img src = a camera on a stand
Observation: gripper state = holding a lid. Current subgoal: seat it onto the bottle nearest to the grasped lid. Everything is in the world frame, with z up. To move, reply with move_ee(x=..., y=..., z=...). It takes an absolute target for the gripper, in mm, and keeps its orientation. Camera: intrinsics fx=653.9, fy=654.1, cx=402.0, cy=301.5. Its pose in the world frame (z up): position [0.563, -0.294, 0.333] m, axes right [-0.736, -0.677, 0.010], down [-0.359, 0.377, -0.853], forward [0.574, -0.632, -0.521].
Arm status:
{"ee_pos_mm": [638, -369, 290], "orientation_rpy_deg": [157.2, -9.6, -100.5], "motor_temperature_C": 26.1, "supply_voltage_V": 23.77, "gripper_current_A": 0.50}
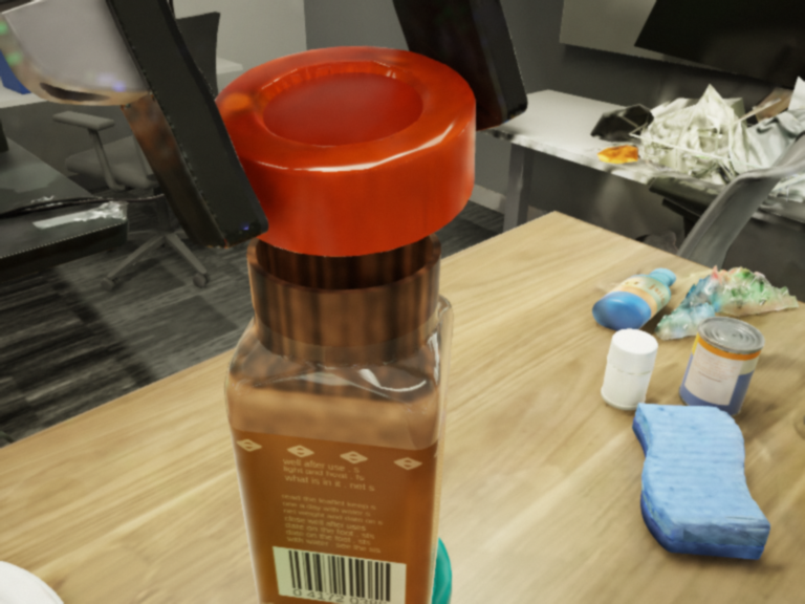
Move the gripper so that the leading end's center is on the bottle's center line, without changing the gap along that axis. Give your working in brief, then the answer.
Now at [638, -369, 290]
Move by [2, 0, 0]
x: 638 + 2 = 640
y: -369 + 0 = -369
z: 290 + 0 = 290
=> move_ee(x=640, y=-369, z=290)
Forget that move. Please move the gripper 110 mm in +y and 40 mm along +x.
move_ee(x=678, y=-259, z=290)
